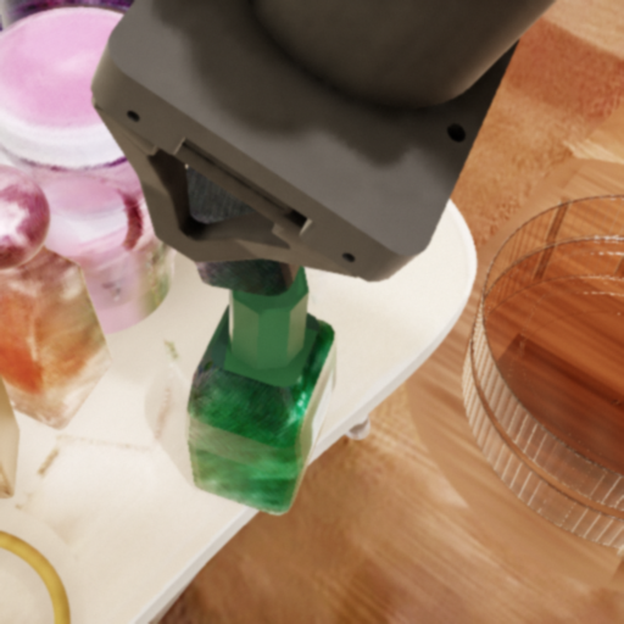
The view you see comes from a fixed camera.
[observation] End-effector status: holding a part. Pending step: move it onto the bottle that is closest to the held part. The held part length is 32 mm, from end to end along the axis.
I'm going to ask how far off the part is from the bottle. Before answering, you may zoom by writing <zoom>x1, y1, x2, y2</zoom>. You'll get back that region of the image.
<zoom>140, 180, 330, 370</zoom>
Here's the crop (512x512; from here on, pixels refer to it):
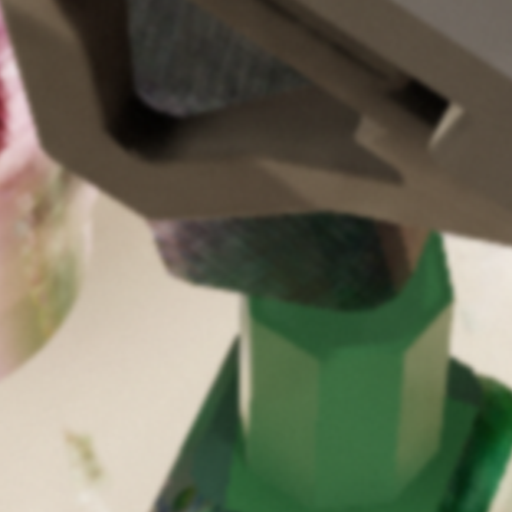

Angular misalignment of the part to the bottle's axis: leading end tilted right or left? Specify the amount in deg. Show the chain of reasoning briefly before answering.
Leading end at [313, 183]
20 mm back along its center line: [273, 64]
If it were straight, that would be at [318, 57]
The difference has a component of 44.5 px left
At about 9.96 px/mm, that's 44.5 / 9.96 = 4.5 mm
Its top leans asin(4.5 / 20) = 13° that way, so its leading end points right
So: right, 13°

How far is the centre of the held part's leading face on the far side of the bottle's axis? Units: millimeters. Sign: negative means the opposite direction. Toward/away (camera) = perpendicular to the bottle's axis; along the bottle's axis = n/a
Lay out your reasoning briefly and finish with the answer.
Leading end at [313, 183], bottle at [347, 273]
Gap along the axis ≈ 9.4 mm
Pushed straight on, it lands at [311, 238]
Its miss has a component of 33.7 px to the far side
Scale that way ≈ 7.24 px/mm
Offset = 33.7 / 7.24 = 4.7 mm
So: +4.7

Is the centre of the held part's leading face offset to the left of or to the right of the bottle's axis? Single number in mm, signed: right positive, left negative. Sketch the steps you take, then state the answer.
Leading end at [313, 183], bottle at [347, 273]
Gap along the axis ≈ 9.4 mm
Pushed straight on, it lands at [311, 238]
Its miss has a component of 37.2 px left
Scale that way ≈ 9.2 px/mm
Offset = 37.2 / 9.2 = 4.0 mm
So: -4.0

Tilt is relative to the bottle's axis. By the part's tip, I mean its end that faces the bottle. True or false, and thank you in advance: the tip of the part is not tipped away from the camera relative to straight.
False

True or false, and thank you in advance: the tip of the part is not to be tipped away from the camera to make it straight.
True

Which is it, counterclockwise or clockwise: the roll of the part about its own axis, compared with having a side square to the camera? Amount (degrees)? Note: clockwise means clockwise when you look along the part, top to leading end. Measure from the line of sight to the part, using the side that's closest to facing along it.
clockwise, 34°
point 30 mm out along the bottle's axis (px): [357, 90]
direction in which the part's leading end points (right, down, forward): [0.16, 0.55, 0.82]
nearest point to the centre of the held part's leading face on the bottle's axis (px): [350, 219]
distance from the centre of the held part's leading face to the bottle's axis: 6.2 mm
